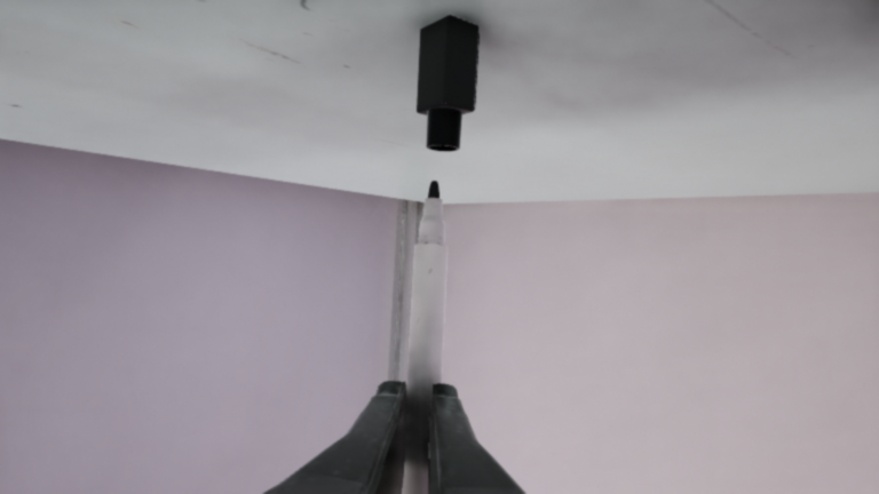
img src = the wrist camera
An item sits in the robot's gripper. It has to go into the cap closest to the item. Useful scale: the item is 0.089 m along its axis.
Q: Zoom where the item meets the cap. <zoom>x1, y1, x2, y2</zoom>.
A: <zoom>360, 100, 560, 300</zoom>
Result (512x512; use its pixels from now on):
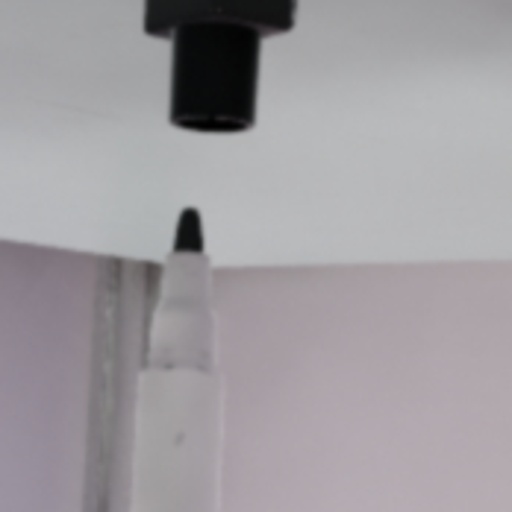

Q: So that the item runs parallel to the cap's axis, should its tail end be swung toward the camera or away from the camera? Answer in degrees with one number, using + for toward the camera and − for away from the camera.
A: -8

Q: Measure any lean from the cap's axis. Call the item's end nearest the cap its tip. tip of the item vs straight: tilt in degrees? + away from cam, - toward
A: +8°

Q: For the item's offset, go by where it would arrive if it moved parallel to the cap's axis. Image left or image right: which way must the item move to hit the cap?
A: Image right

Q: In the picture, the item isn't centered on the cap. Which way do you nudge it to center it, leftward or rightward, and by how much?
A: Rightward, 1.9 mm

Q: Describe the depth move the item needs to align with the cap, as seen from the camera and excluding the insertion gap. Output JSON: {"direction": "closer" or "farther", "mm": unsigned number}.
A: {"direction": "closer", "mm": 2.5}

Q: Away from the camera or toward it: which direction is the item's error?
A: Away from the camera.

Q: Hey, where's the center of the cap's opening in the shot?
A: (212, 124)

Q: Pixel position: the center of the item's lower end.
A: (190, 209)

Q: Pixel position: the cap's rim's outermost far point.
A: (211, 131)

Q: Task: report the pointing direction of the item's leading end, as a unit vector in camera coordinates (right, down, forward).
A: [0.05, -0.99, 0.16]

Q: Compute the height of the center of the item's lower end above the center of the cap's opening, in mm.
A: 8.8 mm

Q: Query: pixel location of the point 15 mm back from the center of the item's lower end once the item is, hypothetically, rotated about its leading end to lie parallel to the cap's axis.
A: (183, 347)

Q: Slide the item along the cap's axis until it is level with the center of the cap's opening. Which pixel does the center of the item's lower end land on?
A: (194, 128)
